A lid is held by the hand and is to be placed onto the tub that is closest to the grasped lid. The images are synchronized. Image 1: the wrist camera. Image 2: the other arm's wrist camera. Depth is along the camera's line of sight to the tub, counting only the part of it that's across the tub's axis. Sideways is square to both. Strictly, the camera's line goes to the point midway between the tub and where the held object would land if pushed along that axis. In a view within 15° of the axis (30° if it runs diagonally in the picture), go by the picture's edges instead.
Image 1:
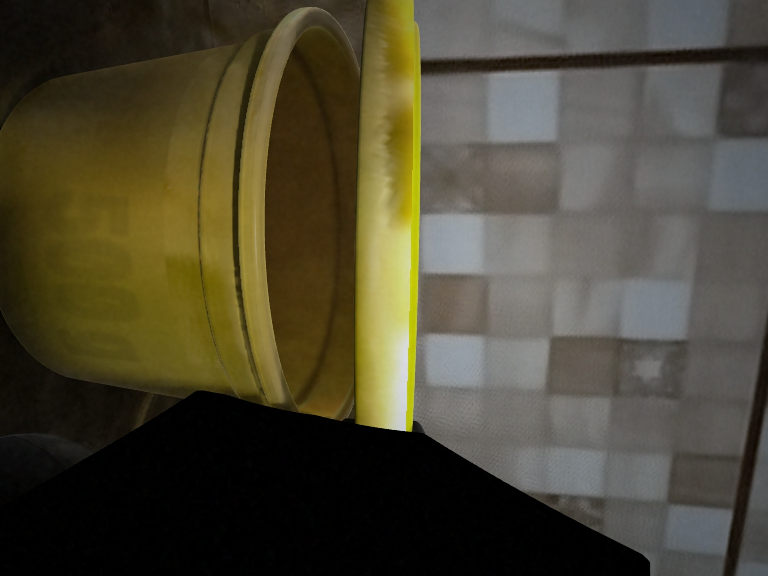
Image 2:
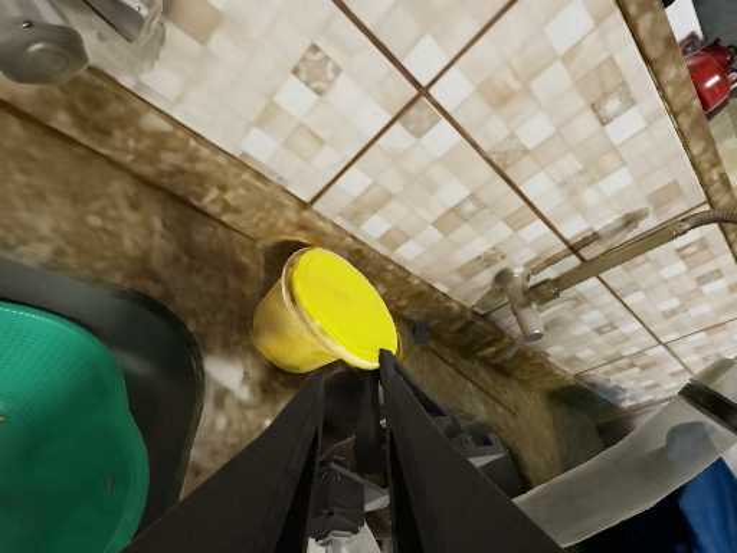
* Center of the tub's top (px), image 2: (336, 298)
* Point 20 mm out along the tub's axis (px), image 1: (410, 231)
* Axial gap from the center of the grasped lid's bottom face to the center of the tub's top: 13.0 mm
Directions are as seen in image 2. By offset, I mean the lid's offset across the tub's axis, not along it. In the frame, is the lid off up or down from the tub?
down
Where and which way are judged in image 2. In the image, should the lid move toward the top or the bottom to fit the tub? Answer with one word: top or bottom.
top
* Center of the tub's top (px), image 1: (338, 231)
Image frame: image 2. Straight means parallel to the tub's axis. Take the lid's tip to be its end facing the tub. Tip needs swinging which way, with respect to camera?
Away from the camera.
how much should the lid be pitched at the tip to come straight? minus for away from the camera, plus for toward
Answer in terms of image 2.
-10°
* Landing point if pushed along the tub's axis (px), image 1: (318, 247)
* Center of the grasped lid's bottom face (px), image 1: (369, 247)
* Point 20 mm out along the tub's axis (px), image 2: (351, 288)
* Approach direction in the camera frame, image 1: [-0.98, -0.02, 0.20]
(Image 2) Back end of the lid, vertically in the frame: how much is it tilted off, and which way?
3°, up
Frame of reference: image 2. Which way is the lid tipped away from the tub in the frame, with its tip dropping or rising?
dropping
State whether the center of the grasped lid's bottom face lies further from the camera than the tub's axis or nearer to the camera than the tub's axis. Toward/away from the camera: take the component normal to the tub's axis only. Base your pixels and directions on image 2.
Nearer
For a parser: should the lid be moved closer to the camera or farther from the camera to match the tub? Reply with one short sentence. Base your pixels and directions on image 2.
It should be moved farther from the camera.
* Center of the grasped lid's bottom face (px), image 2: (344, 308)
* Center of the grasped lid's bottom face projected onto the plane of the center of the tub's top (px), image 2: (335, 315)
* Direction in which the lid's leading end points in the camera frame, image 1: [-1.00, -0.02, 0.02]
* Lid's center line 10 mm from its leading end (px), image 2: (352, 302)
